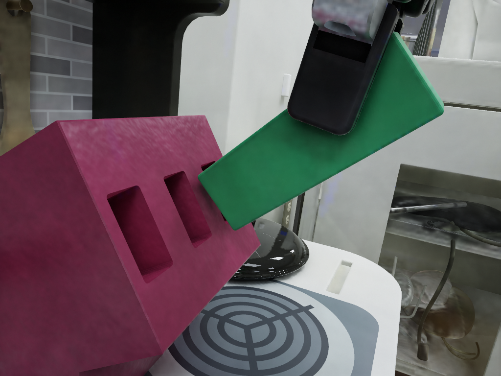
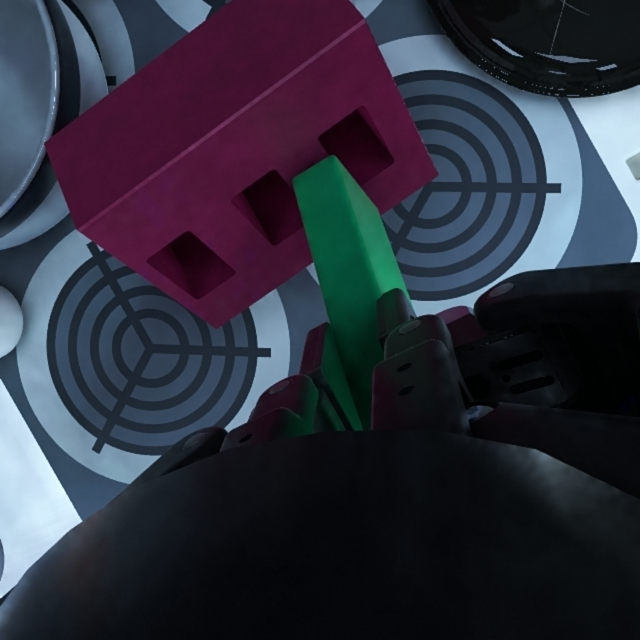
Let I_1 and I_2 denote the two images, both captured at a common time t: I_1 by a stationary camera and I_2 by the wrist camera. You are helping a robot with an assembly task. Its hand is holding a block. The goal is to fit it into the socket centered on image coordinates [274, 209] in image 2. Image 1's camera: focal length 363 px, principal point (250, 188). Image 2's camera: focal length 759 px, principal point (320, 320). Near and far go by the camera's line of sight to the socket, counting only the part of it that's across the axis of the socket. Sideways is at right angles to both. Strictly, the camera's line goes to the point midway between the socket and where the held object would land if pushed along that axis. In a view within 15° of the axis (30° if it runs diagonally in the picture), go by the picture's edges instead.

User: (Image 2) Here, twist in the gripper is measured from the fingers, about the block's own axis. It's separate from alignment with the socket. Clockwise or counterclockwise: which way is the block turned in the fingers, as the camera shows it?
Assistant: counterclockwise
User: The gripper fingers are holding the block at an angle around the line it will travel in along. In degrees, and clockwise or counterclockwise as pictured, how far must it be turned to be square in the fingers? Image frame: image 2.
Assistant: 6 degrees, clockwise
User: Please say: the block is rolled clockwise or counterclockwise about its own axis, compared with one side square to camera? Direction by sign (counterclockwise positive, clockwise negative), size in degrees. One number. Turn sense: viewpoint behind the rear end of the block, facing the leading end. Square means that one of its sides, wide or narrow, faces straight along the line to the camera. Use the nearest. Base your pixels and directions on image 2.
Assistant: 17
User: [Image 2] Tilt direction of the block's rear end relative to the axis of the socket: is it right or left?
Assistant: Left
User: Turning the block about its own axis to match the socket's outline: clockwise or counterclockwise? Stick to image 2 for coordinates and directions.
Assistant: Clockwise
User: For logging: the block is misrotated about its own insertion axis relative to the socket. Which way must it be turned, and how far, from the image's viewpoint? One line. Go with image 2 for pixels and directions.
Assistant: clockwise 5 degrees
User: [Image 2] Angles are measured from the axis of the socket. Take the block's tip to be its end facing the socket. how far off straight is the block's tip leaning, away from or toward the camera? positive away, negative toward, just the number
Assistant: +9°
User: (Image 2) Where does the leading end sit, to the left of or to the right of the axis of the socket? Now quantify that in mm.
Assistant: Right, 18.1 mm
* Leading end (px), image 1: (223, 198)
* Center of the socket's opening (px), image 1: (188, 207)
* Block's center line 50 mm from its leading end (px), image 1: (314, 138)
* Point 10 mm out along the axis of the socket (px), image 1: (209, 199)
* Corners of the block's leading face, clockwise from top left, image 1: (195, 177), (213, 166), (248, 218), (233, 232)
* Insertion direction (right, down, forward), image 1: [-0.86, 0.34, 0.39]
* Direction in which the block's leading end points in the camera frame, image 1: [-0.70, 0.45, 0.56]
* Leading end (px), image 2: (335, 193)
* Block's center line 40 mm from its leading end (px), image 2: (367, 294)
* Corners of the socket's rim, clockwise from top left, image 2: (228, 200), (274, 167), (315, 218), (274, 247)
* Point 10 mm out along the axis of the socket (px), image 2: (287, 232)
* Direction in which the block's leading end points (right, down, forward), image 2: [-0.20, -0.76, 0.61]
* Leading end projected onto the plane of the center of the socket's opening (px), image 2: (326, 179)
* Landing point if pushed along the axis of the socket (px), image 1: (211, 203)
